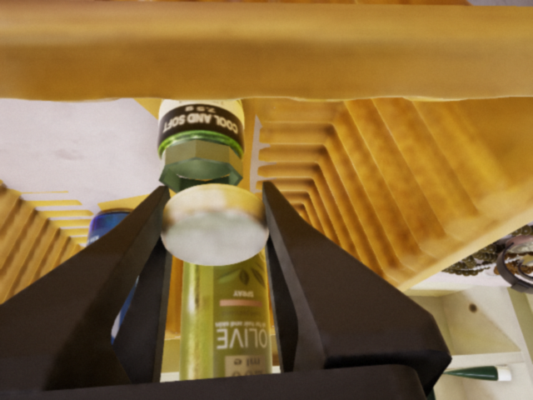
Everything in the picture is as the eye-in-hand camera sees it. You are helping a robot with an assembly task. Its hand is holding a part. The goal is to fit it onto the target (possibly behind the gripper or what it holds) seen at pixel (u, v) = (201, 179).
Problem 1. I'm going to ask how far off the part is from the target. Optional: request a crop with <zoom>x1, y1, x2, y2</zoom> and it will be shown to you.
<zoom>80, 90, 290, 300</zoom>
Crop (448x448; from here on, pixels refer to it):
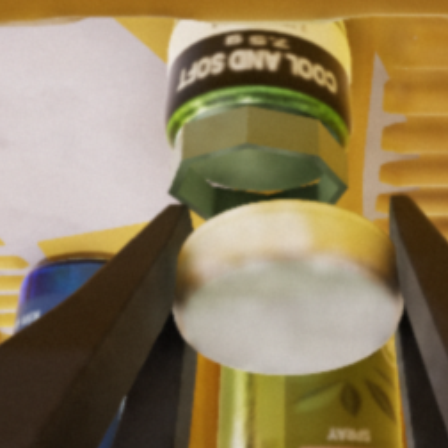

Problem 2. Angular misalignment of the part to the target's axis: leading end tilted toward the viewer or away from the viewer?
Away

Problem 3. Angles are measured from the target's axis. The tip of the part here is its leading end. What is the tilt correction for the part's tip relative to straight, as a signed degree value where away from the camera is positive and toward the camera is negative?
-14°
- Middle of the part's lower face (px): [290, 270]
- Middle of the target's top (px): [258, 191]
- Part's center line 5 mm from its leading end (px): [290, 298]
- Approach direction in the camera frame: [-0.06, -0.91, 0.42]
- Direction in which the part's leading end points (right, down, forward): [-0.08, -0.78, 0.62]
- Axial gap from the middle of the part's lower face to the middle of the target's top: 13 mm
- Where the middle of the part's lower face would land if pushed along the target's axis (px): [290, 193]
